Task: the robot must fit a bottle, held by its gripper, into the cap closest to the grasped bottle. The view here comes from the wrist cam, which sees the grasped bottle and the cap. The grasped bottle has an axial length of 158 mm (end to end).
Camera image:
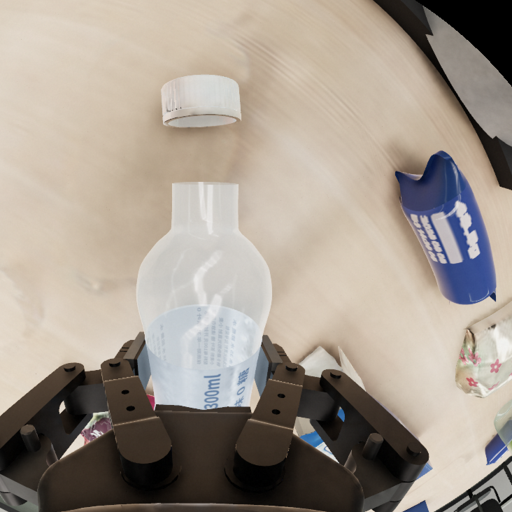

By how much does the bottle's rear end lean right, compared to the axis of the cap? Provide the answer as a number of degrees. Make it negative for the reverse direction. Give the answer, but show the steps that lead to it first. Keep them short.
Leading end at (205, 182)
50 mm back along its center line: (204, 296)
If it were straight, that would be at (210, 296)
The difference has a component of 6.6 px left
At about 2.23 px/mm, that's 6.6 / 2.23 = 3.0 mm
Its rear end leans asin(3.0 / 50) = 3° that way, so its leading end points right
Answer: -3

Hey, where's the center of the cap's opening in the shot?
(202, 121)

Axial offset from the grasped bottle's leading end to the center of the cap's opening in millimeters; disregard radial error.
26.9 mm

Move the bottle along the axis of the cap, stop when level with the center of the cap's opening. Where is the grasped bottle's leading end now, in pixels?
(201, 117)
